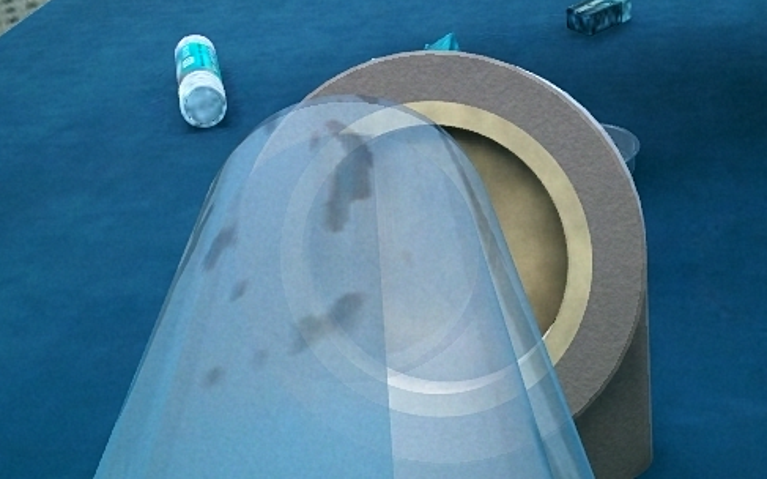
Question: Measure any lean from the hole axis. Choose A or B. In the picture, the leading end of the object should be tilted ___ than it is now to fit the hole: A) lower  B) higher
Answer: A
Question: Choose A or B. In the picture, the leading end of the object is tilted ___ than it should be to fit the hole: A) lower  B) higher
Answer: B
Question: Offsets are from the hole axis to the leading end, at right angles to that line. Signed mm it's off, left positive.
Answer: 13.4 mm
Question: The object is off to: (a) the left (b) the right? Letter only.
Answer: a
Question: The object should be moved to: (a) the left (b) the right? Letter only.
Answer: b
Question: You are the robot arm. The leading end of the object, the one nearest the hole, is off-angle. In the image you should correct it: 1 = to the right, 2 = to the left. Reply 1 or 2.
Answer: 1
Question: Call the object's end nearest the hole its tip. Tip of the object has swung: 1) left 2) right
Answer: 1
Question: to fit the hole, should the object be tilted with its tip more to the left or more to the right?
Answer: right
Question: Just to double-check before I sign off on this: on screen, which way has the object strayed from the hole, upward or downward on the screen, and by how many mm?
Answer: Upward, 10.0 mm
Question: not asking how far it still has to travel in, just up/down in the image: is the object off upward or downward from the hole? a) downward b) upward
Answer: b
